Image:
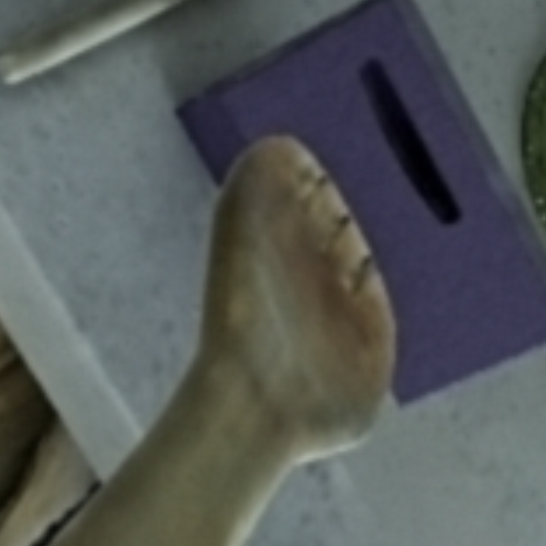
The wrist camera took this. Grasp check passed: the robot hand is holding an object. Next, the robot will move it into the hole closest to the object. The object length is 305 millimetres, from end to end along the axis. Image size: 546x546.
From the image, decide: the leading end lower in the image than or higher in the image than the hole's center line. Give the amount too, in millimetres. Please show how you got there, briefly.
Leading end at (344, 215), hole at (406, 145)
Gap along the axis ≈ 44.0 mm
Pushed straight in, it lands at (369, 168)
Its miss has a component of 25.3 px down in the image
Scale that way ≈ 3.88 px/mm
Offset = 25.3 / 3.88 = 6.5 mm
=> 6.5 mm lower

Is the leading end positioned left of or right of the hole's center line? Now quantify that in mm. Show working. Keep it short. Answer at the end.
Leading end at (344, 215), hole at (406, 145)
Gap along the axis ≈ 44.0 mm
Pushed straight in, it lands at (369, 168)
Its miss has a component of 36.2 px left
Scale that way ≈ 3.97 px/mm
Offset = 36.2 / 3.97 = 9.1 mm
=> 9.1 mm left

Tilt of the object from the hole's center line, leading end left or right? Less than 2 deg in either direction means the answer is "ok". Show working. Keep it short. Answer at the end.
Leading end at (344, 215)
50 mm back along its center line: (300, 284)
If it were straight, that would be at (306, 289)
The difference has a component of 6.4 px left
At about 5.33 px/mm, that's 6.4 / 5.33 = 1.2 mm
Its tail end leans asin(1.2 / 50) = 1° that way, so its leading end points right
=> ok

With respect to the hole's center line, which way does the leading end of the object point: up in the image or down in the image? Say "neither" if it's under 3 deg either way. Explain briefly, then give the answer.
Leading end at (344, 215)
50 mm back along its center line: (300, 284)
If it were straight, that would be at (306, 289)
The difference has a component of 4.8 px up in the image
At about 5.05 px/mm, that's 4.8 / 5.05 = 1.0 mm
Its tail end leans asin(1.0 / 50) = 1° that way, so its leading end points down in the image
=> neither
